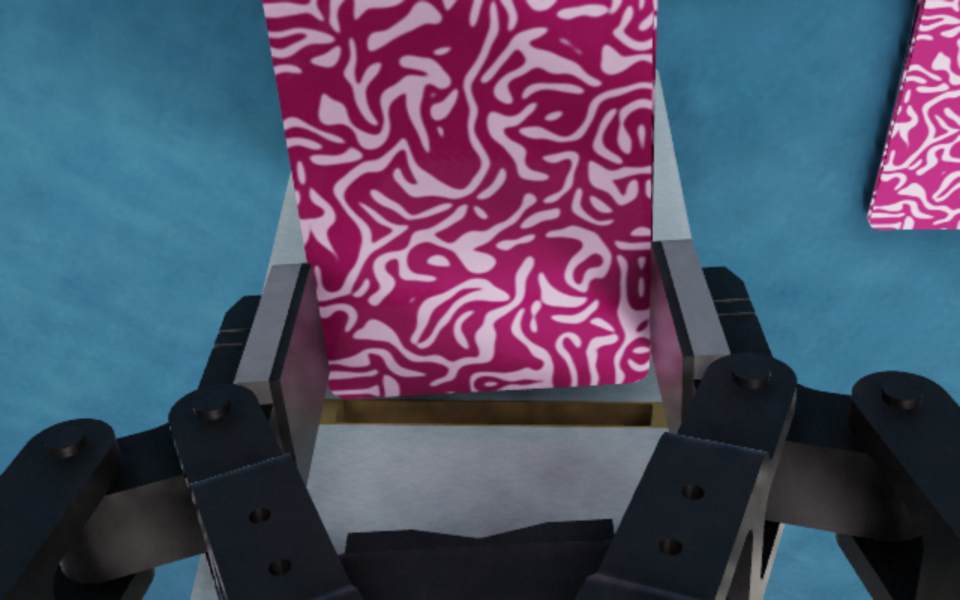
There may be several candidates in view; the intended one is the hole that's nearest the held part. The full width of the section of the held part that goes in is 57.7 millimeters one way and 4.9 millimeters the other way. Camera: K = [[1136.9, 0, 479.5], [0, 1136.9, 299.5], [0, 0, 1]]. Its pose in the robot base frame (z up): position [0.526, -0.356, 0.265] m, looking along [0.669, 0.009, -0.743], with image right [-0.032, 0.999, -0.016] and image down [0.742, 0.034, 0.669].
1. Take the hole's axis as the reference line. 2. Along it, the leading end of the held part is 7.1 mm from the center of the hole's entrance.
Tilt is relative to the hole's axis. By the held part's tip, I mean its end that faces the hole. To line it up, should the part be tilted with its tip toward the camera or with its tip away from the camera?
Tilt it 11° with its tip away from the camera.

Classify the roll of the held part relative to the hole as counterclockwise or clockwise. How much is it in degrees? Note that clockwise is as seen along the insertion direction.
counterclockwise, 1 degree

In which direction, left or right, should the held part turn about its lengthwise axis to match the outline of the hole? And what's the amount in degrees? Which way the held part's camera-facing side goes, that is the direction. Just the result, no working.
left, 1 degree

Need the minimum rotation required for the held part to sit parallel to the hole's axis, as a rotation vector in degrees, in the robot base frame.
[0, 11, -4]

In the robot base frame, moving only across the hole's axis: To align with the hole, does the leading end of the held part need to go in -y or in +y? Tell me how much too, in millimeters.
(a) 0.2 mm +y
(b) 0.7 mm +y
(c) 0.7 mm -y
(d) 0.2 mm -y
b

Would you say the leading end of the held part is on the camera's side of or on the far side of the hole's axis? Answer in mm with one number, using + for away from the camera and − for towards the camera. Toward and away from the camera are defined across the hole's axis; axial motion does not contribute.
+0.1

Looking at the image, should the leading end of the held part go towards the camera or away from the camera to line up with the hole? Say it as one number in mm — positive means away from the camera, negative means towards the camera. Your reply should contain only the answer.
-0.1

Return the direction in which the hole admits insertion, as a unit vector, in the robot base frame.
[1.00, 0.03, 0.00]

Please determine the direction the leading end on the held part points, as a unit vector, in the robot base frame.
[0.98, 0.10, 0.19]

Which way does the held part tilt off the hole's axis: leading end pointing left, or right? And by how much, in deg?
right, 4 degrees

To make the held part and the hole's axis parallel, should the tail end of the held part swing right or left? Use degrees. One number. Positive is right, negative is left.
+4

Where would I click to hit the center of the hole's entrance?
(494, 413)

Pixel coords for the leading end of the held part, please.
(490, 386)

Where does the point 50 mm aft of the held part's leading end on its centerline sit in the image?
(472, 127)

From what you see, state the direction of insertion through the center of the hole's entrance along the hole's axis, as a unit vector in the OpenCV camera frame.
[0.00, 0.74, 0.67]

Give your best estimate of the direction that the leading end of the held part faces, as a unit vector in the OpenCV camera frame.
[0.06, 0.85, 0.52]

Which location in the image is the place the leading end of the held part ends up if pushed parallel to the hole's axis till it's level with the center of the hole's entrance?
(490, 412)

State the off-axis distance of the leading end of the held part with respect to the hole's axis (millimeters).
0.8 mm
